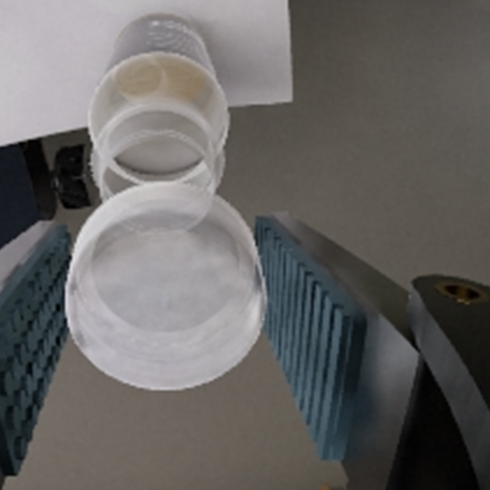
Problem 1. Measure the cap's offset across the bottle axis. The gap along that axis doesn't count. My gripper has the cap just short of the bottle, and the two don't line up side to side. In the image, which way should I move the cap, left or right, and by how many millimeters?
Left, 2 mm

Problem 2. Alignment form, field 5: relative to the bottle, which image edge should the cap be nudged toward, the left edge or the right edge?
Left edge

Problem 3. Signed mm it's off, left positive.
-2 mm

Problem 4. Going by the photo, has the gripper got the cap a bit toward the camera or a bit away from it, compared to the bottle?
A bit away from the camera, 2 mm.

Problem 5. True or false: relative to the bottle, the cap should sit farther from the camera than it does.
False

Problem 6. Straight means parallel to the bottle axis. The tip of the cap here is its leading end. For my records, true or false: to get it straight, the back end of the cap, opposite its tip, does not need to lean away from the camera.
False

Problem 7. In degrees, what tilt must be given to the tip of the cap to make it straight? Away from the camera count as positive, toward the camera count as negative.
-12°
